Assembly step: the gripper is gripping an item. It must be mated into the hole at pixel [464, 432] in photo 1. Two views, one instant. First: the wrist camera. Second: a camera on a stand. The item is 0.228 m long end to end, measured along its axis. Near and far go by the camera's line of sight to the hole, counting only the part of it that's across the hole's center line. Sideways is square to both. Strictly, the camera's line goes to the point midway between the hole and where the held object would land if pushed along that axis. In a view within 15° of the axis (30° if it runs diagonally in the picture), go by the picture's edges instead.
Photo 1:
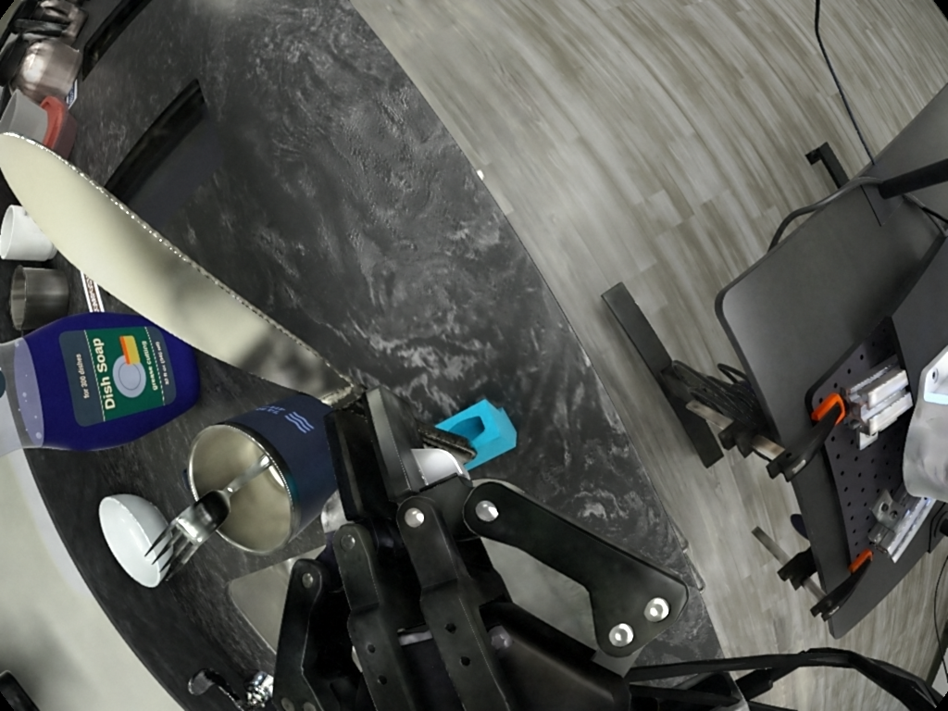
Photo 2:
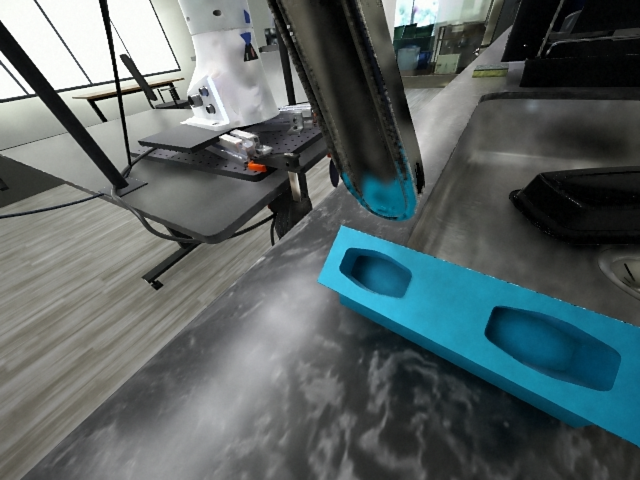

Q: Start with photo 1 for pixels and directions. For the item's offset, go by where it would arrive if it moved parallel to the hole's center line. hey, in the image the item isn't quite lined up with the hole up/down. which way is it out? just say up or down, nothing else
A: down

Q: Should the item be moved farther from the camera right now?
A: Yes

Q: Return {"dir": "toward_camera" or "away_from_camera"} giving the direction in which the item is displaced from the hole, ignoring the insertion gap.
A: {"dir": "toward_camera"}

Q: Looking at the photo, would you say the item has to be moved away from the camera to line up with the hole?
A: Yes

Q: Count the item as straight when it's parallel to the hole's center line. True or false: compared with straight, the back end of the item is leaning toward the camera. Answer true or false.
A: true
